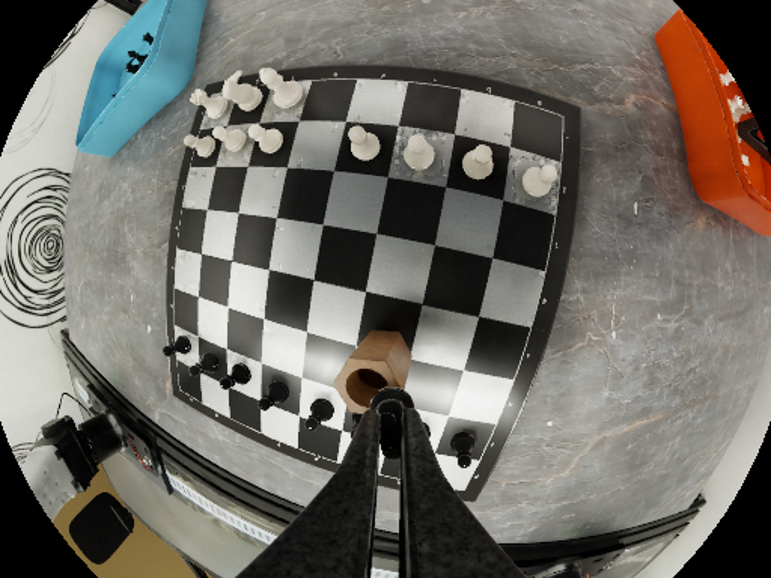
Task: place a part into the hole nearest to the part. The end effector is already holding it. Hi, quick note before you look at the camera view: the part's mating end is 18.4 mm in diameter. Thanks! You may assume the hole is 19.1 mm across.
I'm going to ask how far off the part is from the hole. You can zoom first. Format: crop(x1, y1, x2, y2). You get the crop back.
crop(320, 330, 500, 510)
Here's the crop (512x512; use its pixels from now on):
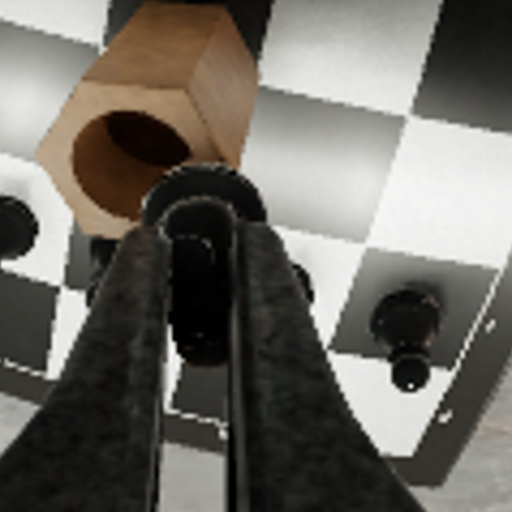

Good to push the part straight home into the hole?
Not yet. Swing the part's rear end 7.4° to the left, pivoting on its leading end. Shift the part 1.24 cm to the left and 0.16 cm nearer to the camera. Then guide it straight in.

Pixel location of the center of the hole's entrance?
[132, 167]

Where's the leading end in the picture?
[204, 210]

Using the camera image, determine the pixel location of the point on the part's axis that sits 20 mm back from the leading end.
[201, 289]

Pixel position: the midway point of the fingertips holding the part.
[202, 263]

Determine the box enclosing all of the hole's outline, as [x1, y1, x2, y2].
[71, 110, 195, 220]

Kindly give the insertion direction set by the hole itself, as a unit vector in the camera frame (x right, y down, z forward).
[0.17, -0.13, 0.98]

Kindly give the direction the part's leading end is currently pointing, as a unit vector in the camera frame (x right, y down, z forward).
[0.04, -0.14, 0.99]

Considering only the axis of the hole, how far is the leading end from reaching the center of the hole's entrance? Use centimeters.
0.15 cm

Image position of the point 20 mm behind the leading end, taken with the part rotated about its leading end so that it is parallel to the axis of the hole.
[180, 286]

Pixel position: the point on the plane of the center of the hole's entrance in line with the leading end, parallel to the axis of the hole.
[205, 205]

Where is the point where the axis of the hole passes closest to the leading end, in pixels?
[129, 171]

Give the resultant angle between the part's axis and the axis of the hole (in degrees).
7.7
